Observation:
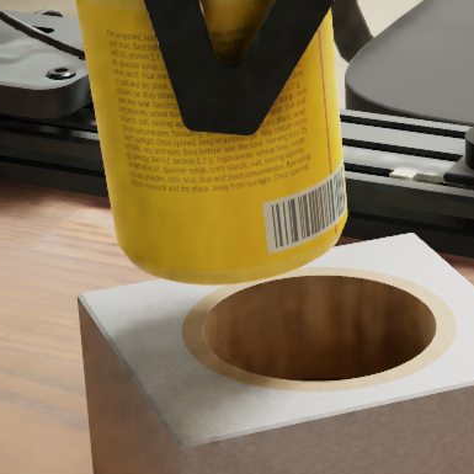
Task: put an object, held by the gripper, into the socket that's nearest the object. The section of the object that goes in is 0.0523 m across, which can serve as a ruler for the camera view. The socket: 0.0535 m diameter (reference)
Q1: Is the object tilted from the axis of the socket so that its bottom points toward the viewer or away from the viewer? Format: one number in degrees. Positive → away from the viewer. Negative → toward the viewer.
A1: -1
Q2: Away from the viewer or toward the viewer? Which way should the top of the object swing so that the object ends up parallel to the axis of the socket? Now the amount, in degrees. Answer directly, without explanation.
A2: 1° toward
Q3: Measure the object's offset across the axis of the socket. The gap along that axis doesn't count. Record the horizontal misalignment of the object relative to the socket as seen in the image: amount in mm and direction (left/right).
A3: 18 mm left
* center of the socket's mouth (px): [319, 325]
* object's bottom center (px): [234, 243]
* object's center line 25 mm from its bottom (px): [221, 136]
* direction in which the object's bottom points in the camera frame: [0.08, 0.90, 0.42]
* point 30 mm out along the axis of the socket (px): [315, 200]
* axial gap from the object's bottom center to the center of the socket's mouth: 20 mm
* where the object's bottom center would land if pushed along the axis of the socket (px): [238, 327]
